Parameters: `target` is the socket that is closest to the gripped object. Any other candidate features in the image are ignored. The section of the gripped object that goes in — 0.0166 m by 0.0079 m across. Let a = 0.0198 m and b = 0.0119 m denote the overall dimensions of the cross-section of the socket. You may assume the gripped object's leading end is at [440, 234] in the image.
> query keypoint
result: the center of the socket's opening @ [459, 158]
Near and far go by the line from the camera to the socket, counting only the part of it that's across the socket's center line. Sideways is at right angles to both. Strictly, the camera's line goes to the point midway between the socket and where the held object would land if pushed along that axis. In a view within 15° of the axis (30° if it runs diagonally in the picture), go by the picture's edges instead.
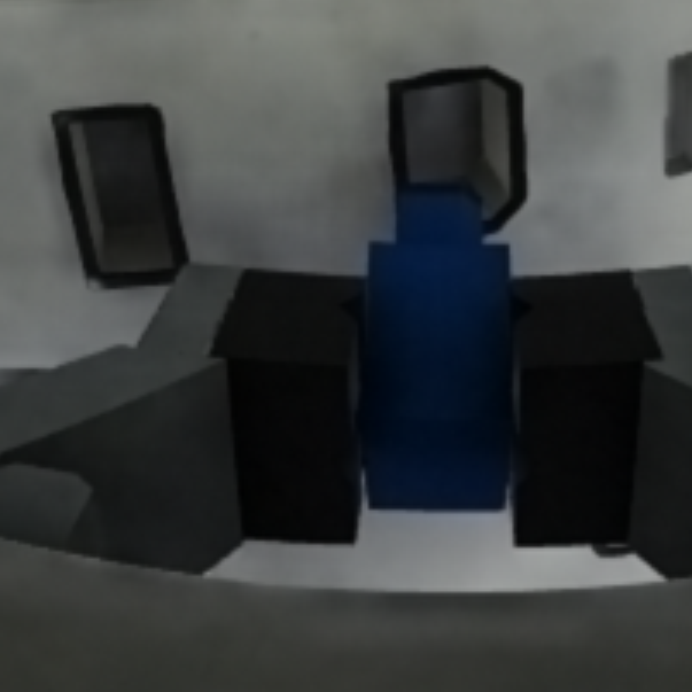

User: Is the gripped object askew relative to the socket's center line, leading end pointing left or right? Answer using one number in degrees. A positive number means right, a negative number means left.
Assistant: 21

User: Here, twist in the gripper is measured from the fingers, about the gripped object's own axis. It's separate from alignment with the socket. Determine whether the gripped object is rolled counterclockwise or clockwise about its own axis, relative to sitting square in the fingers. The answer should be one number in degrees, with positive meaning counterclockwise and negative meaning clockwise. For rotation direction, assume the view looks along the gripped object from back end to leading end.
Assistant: 0

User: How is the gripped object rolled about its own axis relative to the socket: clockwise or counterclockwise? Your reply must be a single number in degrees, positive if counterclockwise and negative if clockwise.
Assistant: -1

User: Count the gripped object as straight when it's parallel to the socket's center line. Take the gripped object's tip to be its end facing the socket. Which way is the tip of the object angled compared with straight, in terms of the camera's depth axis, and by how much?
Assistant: Toward the camera, 12°

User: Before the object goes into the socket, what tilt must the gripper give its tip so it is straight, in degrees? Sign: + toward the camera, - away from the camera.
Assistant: -12°
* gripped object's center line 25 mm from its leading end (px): [436, 453]
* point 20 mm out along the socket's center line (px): [517, 257]
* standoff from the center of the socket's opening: 13 mm
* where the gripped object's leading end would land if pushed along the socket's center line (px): [409, 169]
